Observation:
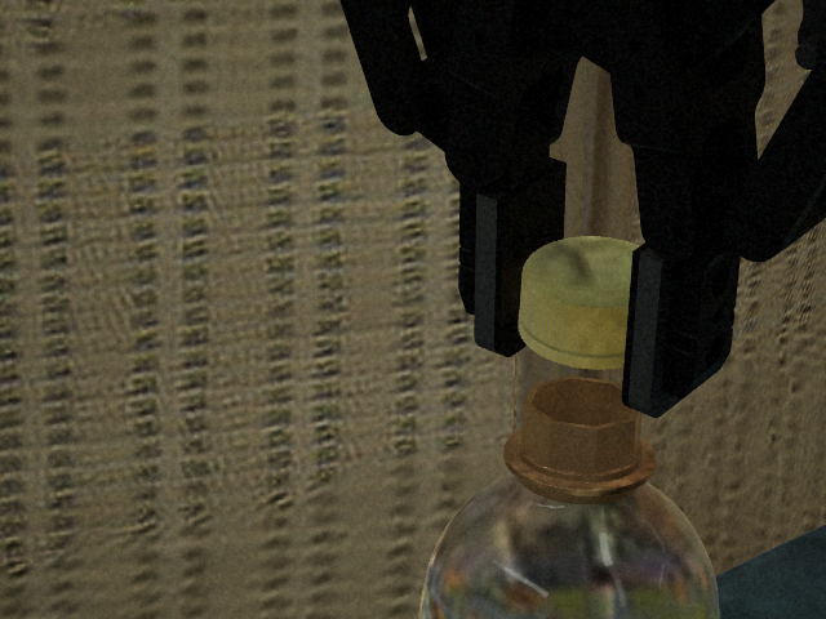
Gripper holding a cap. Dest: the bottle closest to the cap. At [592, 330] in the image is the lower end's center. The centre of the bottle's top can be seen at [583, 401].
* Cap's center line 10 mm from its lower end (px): [595, 287]
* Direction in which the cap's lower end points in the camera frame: [-0.02, 0.86, 0.52]
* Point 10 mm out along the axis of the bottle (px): [587, 358]
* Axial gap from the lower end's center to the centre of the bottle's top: 16 mm
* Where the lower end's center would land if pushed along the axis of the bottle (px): [587, 402]
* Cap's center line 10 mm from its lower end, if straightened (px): [596, 285]
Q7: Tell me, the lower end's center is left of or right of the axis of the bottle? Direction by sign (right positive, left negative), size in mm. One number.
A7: 1
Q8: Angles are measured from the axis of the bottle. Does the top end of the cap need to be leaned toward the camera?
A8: No
